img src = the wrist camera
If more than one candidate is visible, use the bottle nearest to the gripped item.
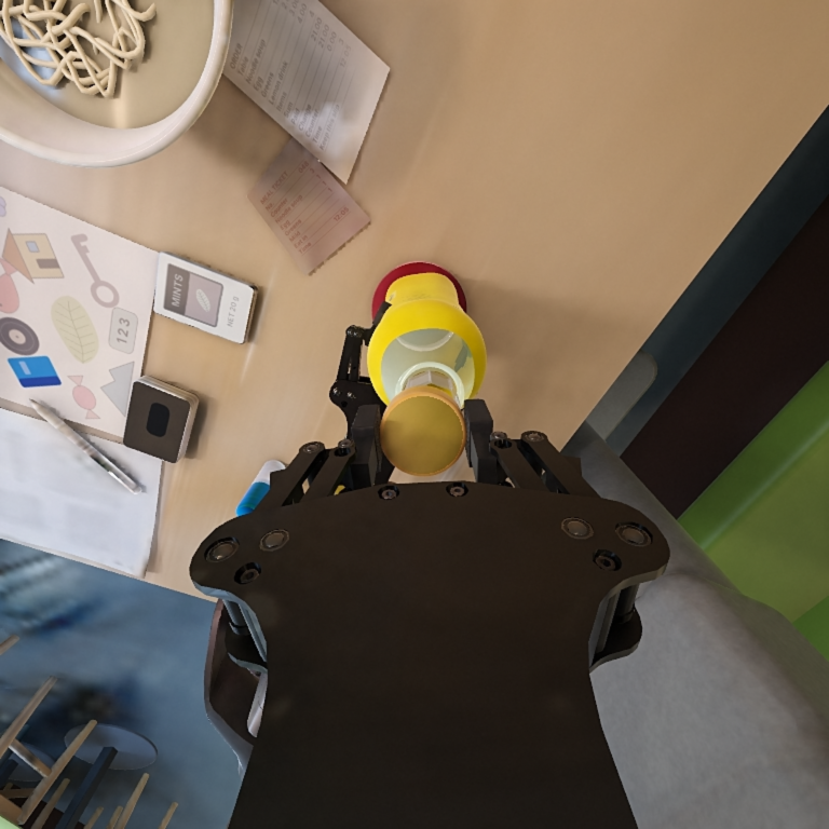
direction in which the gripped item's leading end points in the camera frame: [0.03, -0.17, 0.98]
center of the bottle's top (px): (430, 408)
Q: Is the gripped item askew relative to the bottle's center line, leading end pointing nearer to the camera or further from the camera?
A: further
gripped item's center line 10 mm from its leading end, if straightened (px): (423, 439)
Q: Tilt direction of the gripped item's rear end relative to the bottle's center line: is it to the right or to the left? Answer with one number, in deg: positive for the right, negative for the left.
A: 0
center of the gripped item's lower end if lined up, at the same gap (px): (432, 427)
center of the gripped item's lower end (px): (423, 426)
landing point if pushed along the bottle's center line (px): (422, 407)
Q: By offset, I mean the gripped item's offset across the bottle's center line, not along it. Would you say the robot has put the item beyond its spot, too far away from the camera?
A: No
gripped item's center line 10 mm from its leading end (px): (422, 431)
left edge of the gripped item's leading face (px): (382, 428)
